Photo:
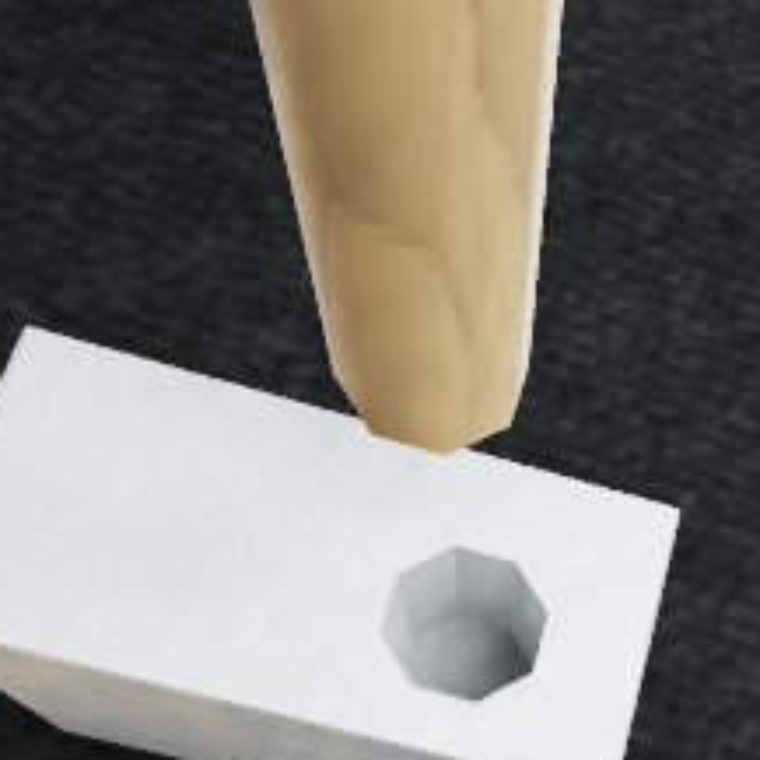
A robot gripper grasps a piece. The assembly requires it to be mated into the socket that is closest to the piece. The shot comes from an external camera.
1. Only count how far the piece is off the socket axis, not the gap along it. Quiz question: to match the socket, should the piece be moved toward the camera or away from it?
Toward it
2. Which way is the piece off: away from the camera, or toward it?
away
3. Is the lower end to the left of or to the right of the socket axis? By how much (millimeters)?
Left, 1.0 mm
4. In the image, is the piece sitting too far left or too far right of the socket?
Left
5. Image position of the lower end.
(433, 374)
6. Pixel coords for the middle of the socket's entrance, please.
(465, 622)
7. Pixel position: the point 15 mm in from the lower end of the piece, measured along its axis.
(420, 172)
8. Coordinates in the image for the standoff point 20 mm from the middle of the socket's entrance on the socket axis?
(459, 509)
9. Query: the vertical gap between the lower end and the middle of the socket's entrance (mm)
27.0 mm
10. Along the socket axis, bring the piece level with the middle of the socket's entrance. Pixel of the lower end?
(449, 568)
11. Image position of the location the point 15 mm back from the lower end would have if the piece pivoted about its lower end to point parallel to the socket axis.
(416, 166)
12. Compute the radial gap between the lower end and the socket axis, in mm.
4.9 mm
